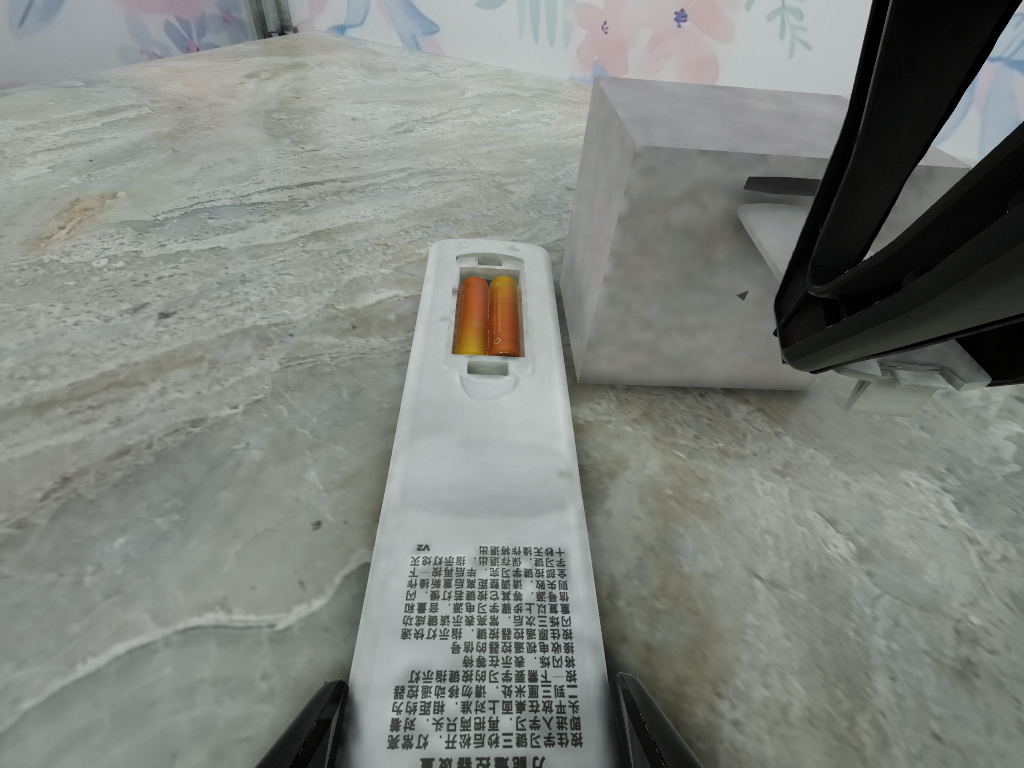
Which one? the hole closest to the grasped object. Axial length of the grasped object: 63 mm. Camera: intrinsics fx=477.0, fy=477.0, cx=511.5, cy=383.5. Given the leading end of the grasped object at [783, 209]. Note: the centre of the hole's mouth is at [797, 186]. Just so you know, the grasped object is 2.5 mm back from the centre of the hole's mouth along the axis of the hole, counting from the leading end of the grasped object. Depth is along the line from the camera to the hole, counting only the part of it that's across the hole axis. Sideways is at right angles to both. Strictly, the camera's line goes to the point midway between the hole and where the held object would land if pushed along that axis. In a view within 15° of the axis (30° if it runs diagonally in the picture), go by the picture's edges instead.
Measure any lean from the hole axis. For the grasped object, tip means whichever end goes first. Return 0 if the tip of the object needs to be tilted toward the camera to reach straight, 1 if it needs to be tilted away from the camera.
0

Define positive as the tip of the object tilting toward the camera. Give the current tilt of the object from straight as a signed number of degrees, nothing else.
-5
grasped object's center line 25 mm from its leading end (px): [823, 261]
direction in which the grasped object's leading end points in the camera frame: [0.06, -0.70, 0.71]
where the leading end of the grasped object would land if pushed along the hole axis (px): [778, 204]
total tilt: 5°
